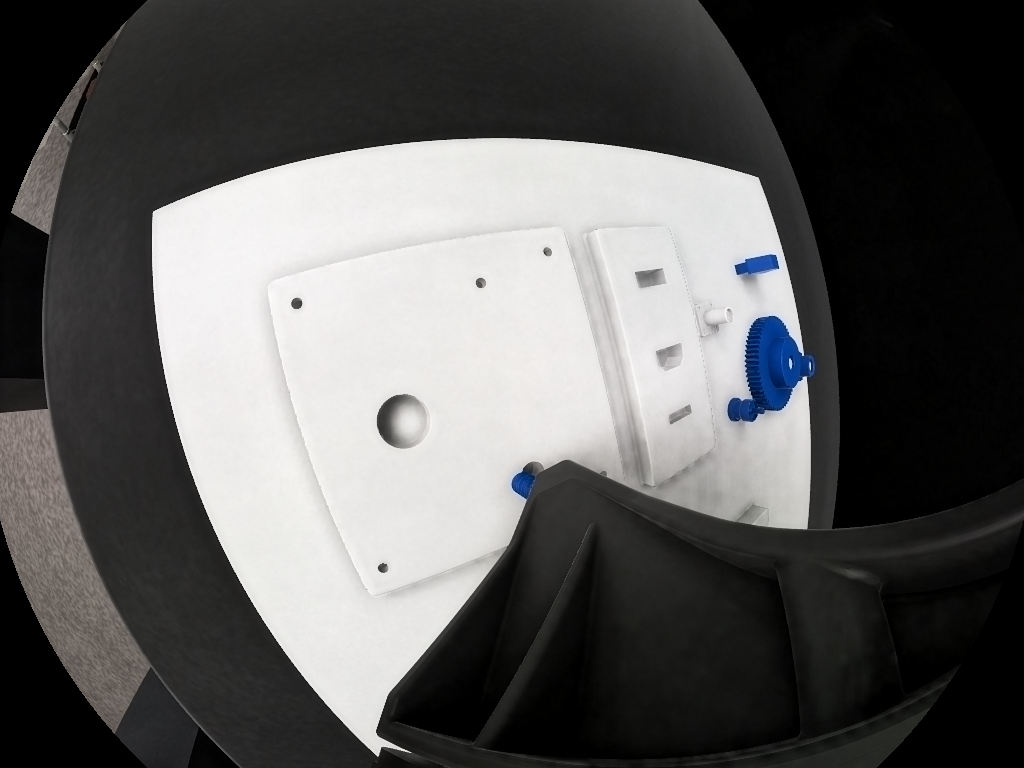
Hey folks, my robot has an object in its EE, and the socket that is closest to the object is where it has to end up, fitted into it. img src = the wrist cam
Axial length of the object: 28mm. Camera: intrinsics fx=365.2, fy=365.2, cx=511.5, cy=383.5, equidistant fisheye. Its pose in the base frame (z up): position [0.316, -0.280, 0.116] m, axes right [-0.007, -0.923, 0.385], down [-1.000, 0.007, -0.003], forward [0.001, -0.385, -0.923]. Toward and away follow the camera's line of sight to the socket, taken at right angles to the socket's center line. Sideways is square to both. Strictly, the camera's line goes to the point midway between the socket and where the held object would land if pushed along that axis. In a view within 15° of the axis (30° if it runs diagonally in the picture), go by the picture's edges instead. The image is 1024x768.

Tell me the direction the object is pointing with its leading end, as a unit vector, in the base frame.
[0.02, 0.01, -1.00]
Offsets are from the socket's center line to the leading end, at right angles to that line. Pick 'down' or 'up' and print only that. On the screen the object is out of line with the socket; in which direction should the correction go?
up
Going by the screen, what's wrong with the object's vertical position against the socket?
It's low
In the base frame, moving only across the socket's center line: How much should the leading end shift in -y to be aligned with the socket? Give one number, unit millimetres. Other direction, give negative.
5.7
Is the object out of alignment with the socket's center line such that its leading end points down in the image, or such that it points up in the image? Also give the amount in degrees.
Up, 0.7 deg
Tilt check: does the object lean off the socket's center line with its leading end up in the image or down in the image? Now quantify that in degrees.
Up, 0.7 deg
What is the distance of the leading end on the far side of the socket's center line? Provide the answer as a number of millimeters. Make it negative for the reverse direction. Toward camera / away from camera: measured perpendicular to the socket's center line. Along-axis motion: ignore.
-3.8
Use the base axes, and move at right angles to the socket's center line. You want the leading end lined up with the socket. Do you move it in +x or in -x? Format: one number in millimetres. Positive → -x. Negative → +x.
-2.0
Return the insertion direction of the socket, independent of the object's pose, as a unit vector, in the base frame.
[0.00, 0.00, -1.00]
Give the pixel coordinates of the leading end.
(521, 482)
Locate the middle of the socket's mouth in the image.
(533, 473)
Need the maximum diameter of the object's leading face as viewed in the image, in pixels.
23 px
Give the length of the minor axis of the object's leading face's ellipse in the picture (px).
20 px
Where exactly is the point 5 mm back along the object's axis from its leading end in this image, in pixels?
(528, 486)
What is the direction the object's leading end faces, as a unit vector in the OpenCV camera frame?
[-0.39, -0.01, 0.92]
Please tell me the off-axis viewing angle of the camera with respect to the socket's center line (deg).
29.3 deg
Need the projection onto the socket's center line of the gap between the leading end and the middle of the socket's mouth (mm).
2.5 mm
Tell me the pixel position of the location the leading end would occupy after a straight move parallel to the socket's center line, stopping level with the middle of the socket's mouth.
(518, 480)
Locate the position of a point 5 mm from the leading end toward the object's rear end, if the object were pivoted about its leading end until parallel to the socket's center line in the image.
(527, 485)
